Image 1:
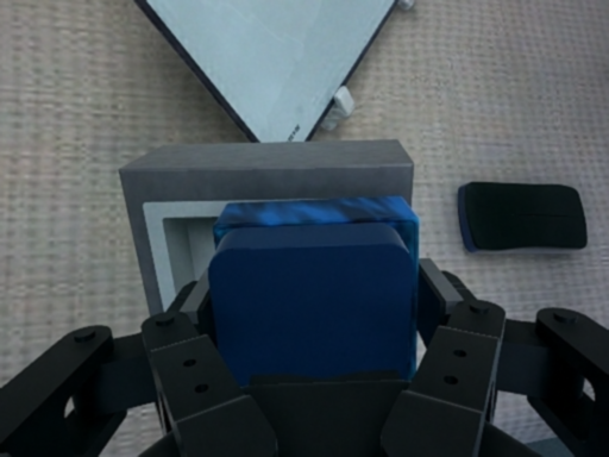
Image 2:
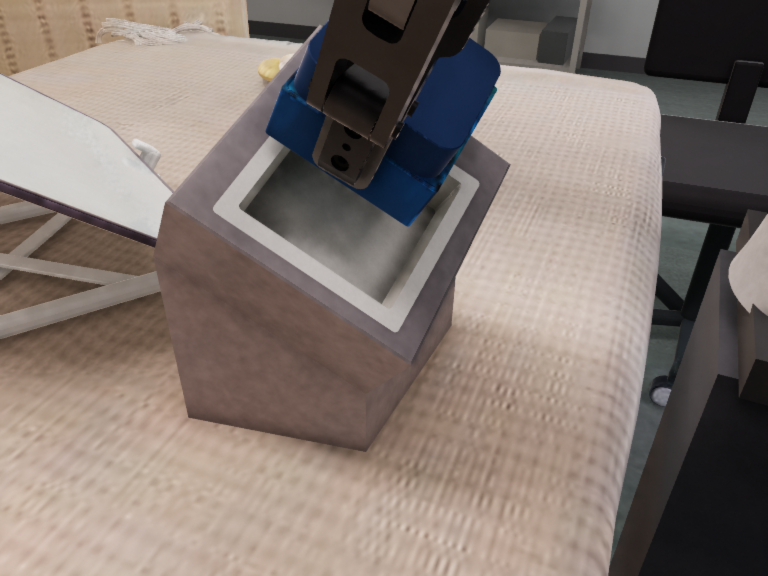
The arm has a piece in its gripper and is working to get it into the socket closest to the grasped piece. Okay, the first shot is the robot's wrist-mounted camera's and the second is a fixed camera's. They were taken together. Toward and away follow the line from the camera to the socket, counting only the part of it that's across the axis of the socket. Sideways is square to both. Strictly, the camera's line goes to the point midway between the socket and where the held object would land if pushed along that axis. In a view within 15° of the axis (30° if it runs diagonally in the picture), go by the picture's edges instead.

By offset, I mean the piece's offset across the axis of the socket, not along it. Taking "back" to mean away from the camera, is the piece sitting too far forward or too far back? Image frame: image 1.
too far forward

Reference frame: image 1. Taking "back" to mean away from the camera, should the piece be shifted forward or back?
back

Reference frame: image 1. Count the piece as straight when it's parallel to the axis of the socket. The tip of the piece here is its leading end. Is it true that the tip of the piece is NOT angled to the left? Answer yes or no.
no

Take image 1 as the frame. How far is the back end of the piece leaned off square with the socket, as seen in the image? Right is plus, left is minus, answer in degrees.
4°

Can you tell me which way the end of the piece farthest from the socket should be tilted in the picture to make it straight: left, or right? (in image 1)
Left

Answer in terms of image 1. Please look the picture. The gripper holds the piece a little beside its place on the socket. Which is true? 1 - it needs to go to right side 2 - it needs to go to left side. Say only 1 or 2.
2

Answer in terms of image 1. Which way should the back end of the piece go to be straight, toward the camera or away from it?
Away from the camera, by 3°.

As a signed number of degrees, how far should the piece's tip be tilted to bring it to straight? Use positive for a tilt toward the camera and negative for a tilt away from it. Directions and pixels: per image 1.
+3°

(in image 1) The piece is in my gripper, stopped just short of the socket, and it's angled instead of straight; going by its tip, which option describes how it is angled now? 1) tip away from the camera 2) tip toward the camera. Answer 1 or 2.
1
